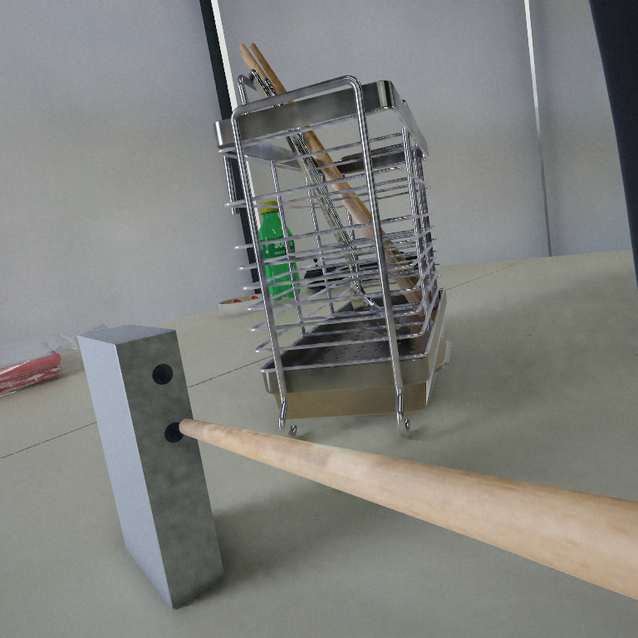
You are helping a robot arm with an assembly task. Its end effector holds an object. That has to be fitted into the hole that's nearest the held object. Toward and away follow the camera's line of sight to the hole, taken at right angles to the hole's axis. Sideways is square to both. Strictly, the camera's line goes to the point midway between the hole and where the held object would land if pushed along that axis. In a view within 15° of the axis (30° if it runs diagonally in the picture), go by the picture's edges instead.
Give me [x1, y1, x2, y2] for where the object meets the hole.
[140, 370, 240, 470]
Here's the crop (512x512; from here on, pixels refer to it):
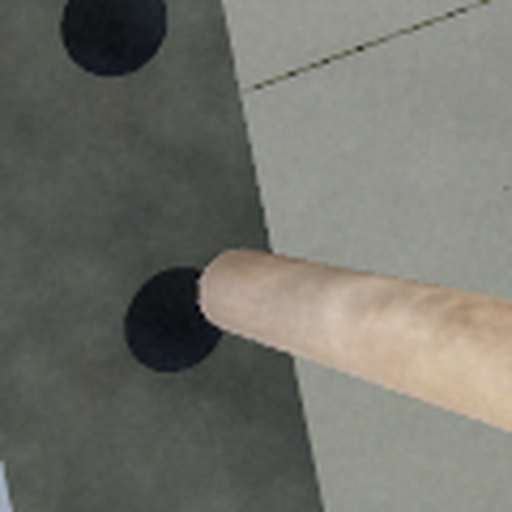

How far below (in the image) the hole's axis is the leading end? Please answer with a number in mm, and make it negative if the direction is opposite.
-3

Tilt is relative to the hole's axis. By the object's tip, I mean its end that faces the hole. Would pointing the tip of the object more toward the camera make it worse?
No

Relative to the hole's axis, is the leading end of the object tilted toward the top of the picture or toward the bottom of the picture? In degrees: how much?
Down, 4°

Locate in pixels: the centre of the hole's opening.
[176, 320]

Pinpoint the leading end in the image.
[235, 288]

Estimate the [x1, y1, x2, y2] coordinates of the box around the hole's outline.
[124, 267, 227, 372]

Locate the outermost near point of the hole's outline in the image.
[133, 297]

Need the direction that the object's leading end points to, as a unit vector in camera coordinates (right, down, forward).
[-0.59, 0.08, 0.80]

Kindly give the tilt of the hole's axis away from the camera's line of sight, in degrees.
25°

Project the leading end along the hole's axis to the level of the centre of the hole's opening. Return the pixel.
[195, 269]

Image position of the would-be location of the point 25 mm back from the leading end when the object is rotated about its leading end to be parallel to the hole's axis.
[462, 402]
